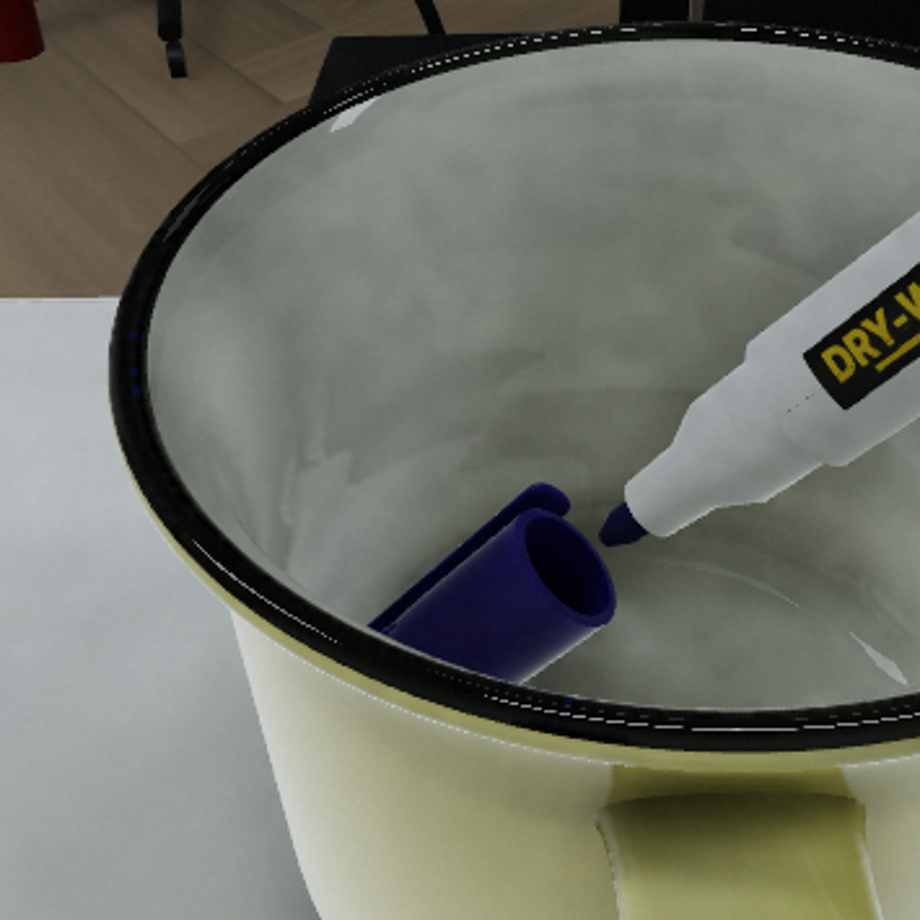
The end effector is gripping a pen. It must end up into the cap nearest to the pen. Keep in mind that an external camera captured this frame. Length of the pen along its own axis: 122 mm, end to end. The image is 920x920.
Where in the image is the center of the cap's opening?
x=567, y=565
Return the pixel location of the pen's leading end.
x=602, y=541
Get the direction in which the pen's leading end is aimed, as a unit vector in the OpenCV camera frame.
[-0.59, 0.53, 0.61]
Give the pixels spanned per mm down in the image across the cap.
8.9
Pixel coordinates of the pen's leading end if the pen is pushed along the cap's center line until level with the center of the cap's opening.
x=569, y=566
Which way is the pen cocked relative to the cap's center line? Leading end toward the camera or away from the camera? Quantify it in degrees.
Away, 6°
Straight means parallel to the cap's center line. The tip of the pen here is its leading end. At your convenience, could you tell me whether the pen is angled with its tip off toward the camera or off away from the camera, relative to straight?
Away
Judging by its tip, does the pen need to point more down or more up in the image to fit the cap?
down
